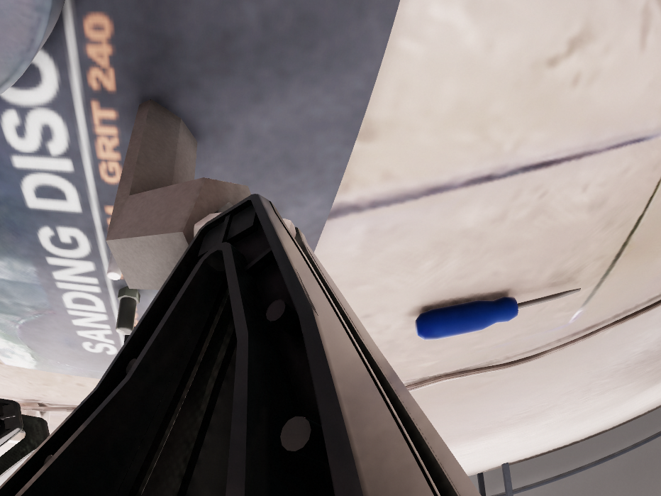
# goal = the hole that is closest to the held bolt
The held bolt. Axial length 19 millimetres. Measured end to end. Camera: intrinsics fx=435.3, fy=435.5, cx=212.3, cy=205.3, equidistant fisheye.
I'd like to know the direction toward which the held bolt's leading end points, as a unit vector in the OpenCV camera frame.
[-0.70, 0.10, 0.71]
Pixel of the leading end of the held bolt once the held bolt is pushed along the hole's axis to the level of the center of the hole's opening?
(207, 239)
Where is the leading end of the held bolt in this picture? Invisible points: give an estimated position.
(207, 239)
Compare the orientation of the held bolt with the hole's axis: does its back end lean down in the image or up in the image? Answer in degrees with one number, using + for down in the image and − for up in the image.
+1
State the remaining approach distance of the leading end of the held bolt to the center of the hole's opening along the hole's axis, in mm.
0.3 mm
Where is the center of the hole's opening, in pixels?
(229, 235)
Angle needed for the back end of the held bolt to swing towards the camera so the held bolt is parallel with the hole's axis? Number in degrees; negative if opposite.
-1
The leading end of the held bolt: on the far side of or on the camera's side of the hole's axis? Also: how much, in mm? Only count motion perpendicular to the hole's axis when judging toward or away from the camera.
6.6 mm to the camera's side
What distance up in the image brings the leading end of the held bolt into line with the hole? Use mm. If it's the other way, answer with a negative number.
+0.3
